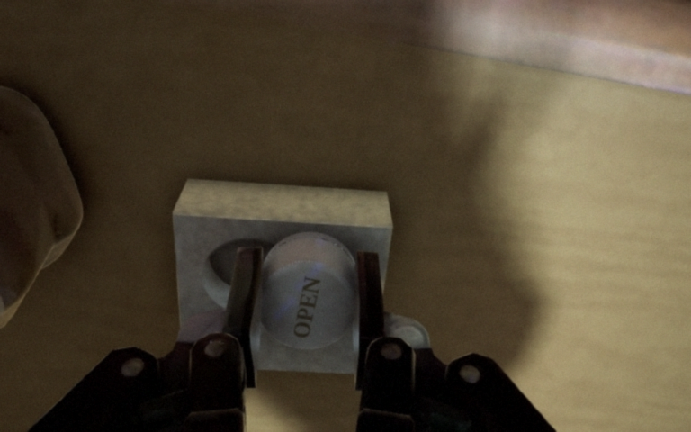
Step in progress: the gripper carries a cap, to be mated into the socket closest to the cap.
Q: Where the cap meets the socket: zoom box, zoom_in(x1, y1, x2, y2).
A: zoom_in(120, 82, 470, 432)
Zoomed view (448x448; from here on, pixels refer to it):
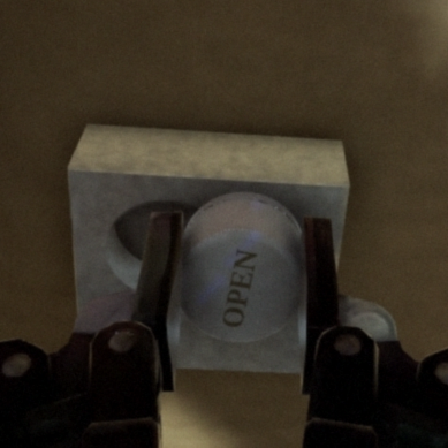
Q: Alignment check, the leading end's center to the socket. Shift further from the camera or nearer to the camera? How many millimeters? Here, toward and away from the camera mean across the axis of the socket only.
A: 5.9 mm further
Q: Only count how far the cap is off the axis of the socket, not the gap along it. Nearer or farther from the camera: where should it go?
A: farther
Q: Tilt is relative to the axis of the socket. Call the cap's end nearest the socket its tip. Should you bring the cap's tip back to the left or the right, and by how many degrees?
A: The left, 2°
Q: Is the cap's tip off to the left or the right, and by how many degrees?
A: The right, 2°
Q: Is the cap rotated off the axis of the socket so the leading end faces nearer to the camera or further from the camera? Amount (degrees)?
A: 10 deg further
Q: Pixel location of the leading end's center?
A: (243, 247)
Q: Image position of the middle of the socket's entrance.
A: (167, 251)
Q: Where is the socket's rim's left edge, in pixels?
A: (105, 244)
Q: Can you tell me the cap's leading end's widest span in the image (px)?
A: 121
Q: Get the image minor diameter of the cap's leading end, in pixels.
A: 108
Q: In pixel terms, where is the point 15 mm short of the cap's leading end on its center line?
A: (240, 275)
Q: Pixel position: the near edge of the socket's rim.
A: (171, 200)
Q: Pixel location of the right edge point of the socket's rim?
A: (228, 258)
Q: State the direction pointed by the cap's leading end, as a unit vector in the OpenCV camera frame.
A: [-0.02, -0.35, 0.94]
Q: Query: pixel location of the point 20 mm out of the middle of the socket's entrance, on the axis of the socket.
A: (157, 301)
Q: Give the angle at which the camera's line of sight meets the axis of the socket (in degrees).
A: 37
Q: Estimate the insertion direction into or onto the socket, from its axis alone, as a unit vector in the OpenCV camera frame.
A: [-0.02, -0.50, 0.86]
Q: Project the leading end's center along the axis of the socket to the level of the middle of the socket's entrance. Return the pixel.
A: (243, 241)
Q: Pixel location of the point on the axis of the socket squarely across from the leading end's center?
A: (165, 258)
